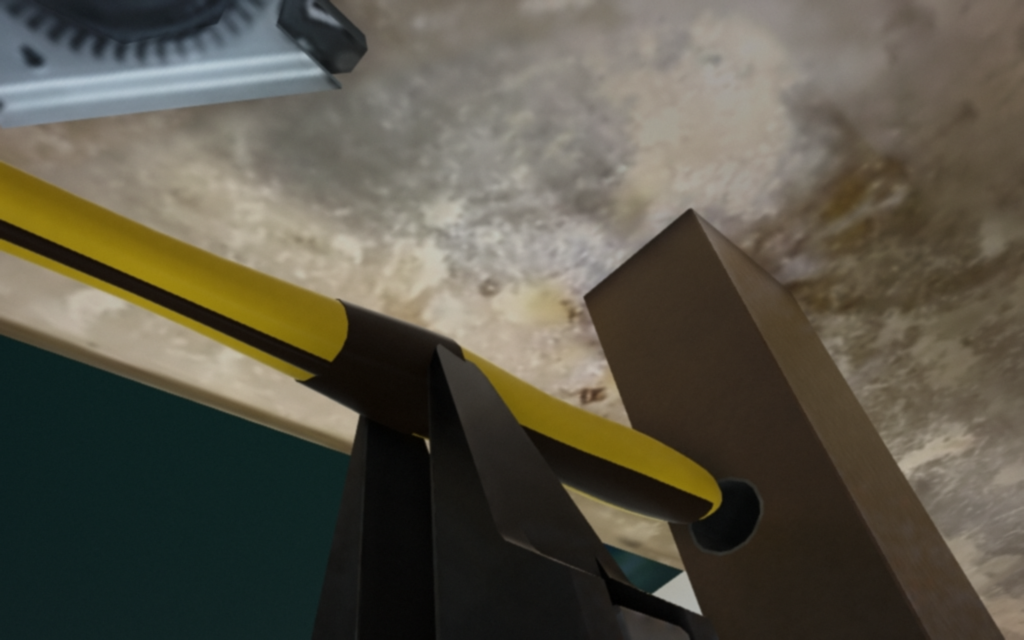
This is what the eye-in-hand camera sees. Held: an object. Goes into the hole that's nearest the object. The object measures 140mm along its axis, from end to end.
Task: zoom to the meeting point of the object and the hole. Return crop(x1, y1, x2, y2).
crop(520, 320, 840, 640)
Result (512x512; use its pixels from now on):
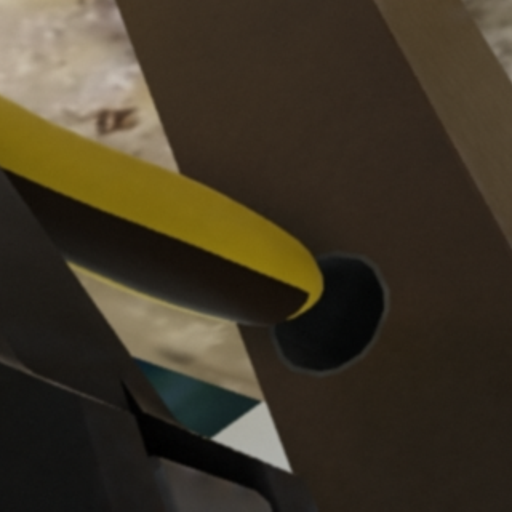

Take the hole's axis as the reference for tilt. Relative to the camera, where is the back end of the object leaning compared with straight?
Toward the camera

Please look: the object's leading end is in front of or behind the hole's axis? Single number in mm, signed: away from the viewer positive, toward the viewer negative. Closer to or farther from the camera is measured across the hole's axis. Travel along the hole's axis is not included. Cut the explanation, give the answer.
0
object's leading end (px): (301, 295)
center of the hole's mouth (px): (327, 313)
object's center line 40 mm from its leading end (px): (66, 196)
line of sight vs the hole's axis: 36 degrees
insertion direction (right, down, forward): [0.69, 0.40, 0.60]
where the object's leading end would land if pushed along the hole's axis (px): (330, 310)
